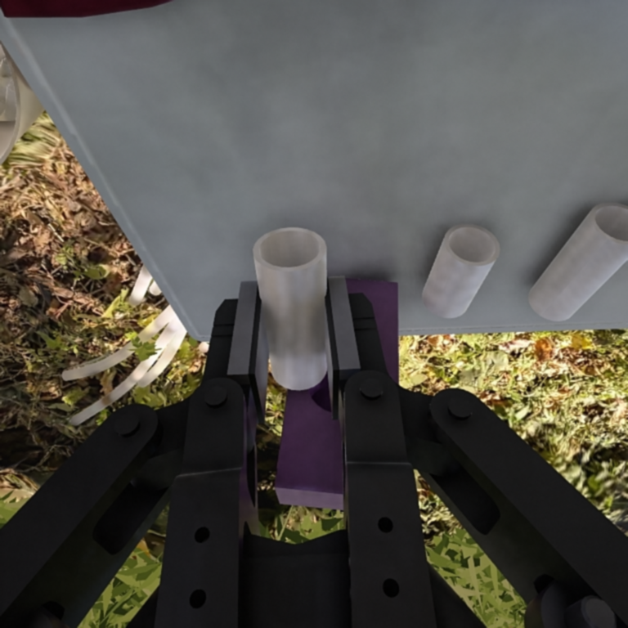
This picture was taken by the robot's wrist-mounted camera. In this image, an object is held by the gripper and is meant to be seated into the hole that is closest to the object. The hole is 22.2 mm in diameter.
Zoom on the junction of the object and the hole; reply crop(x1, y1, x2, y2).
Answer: crop(190, 170, 460, 440)
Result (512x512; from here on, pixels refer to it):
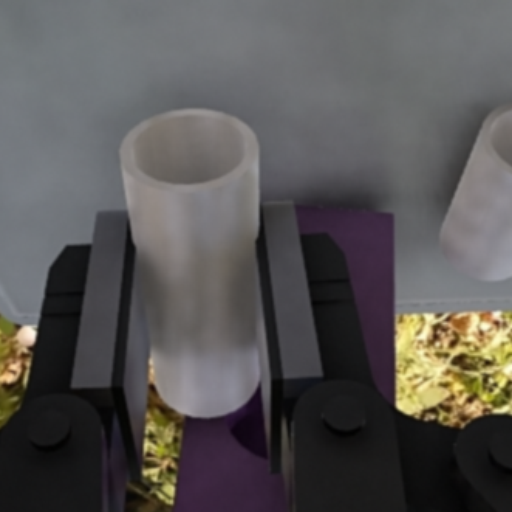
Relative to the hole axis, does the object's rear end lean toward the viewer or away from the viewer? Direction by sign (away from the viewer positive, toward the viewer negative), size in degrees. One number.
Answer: 13.3
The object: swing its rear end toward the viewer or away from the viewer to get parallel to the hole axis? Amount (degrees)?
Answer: Toward, 13.3 degrees
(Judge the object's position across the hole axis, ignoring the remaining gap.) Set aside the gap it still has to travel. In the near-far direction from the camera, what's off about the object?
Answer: It's too far from the camera.
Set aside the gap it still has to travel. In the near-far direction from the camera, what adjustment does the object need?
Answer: Move it nearer the camera.
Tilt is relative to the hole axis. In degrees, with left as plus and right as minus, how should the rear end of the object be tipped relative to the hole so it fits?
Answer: -3.3°
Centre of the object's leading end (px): (207, 373)
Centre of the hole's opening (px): (282, 403)
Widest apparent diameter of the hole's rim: 121 px
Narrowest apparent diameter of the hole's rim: 112 px
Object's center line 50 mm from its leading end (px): (189, 148)
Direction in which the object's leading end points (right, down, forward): [0.03, 0.71, 0.71]
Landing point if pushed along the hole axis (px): (207, 385)
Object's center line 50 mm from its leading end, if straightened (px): (202, 210)
